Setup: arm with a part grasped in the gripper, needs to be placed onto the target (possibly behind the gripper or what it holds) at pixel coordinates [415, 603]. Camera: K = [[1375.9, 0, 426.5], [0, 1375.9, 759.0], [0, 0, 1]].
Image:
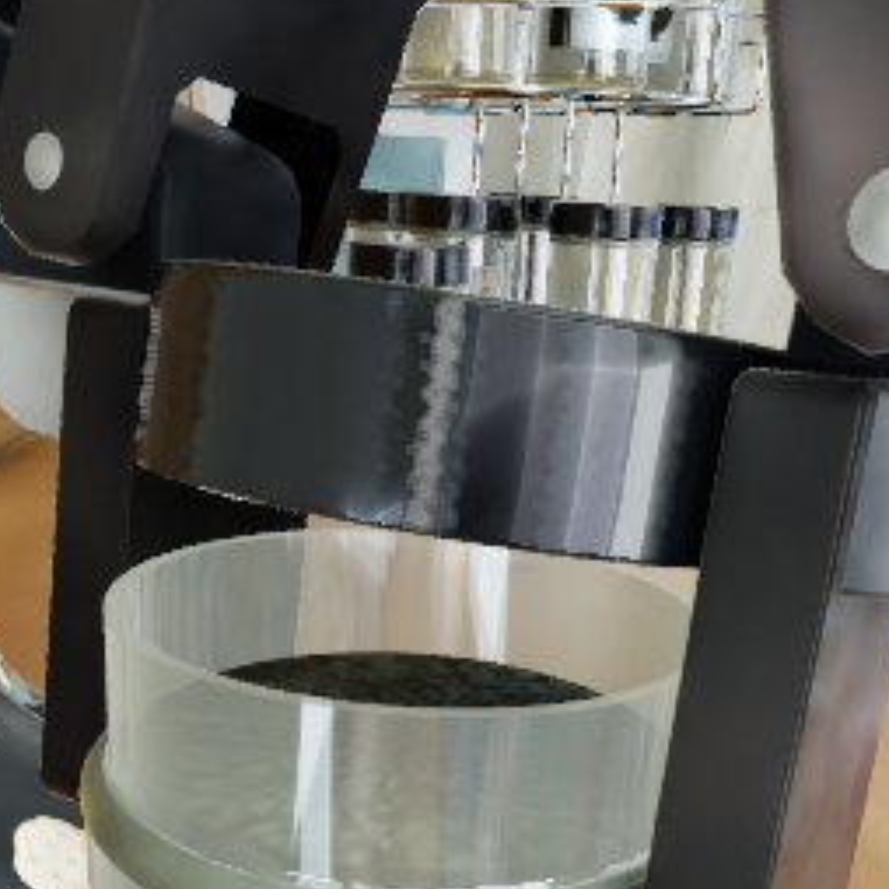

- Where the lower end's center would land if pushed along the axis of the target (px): [462, 583]
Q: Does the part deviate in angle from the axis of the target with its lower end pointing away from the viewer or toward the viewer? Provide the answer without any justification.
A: Toward
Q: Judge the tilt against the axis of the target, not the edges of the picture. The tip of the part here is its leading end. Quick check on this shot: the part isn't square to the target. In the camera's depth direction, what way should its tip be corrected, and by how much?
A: Away from the camera, 8°
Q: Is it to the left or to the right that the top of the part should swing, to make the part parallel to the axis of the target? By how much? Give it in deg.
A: 5° left
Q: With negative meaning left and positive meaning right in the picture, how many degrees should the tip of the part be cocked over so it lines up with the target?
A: 5°
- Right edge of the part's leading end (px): [791, 556]
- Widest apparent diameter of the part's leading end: 675 px
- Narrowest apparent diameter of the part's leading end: 61 px
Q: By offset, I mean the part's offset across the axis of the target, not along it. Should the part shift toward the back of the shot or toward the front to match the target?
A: Toward the front
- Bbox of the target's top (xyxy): [108, 529, 726, 716]
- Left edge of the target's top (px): [109, 585]
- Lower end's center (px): [468, 506]
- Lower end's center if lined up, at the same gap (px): [420, 522]
